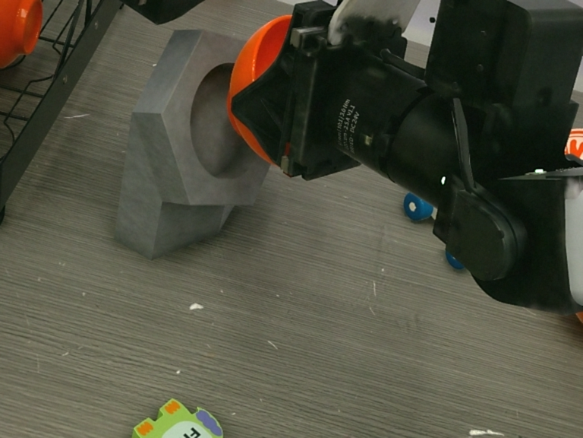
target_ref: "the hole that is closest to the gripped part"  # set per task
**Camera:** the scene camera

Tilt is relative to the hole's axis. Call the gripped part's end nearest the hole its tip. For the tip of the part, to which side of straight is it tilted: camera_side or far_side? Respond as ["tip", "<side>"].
["tip", "far_side"]

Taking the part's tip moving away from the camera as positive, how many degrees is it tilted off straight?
3°

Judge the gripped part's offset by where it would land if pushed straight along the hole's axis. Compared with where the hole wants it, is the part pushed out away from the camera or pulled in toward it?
Pushed out

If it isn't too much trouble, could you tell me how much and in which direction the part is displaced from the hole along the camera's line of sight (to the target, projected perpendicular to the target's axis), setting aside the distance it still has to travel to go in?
13.8 mm away from the camera

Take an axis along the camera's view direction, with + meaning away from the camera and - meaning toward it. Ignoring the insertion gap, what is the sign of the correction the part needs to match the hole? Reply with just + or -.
-

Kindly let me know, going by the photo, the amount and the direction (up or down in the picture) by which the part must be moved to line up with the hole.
Down, 9.2 mm

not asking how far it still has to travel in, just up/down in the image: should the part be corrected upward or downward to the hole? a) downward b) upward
a

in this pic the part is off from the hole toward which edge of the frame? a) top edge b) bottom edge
a

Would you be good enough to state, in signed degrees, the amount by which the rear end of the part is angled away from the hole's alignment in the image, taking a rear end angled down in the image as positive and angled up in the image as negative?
-14°

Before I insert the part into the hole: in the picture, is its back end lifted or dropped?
Lifted

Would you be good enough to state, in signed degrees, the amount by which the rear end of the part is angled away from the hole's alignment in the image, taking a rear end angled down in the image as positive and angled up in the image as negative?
-14°
